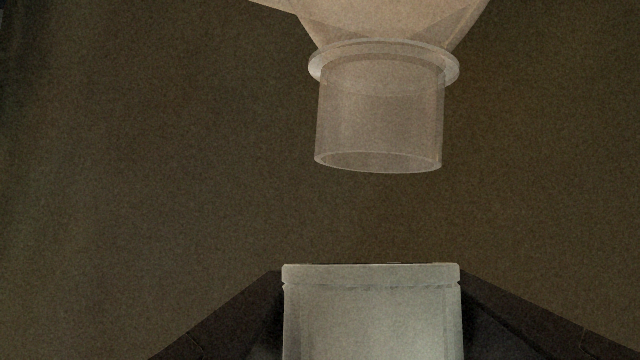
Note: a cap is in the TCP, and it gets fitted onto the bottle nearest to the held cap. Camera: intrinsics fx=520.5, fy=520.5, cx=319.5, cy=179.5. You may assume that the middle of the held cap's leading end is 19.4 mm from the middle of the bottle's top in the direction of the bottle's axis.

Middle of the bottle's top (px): (376, 163)
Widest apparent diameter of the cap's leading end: 177 px
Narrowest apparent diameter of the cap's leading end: 3 px
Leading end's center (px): (369, 263)
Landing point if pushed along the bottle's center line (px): (375, 160)
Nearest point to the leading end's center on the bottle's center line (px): (370, 263)

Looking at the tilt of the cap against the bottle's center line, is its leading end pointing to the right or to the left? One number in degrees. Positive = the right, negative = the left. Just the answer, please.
-5

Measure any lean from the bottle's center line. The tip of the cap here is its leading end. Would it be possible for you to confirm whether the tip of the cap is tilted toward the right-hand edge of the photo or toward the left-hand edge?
It is tilted toward the left-hand edge.
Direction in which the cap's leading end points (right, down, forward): [-0.01, -0.99, 0.15]
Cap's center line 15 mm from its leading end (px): (371, 347)
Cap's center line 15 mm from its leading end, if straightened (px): (363, 346)
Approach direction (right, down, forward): [0.08, -0.99, 0.14]
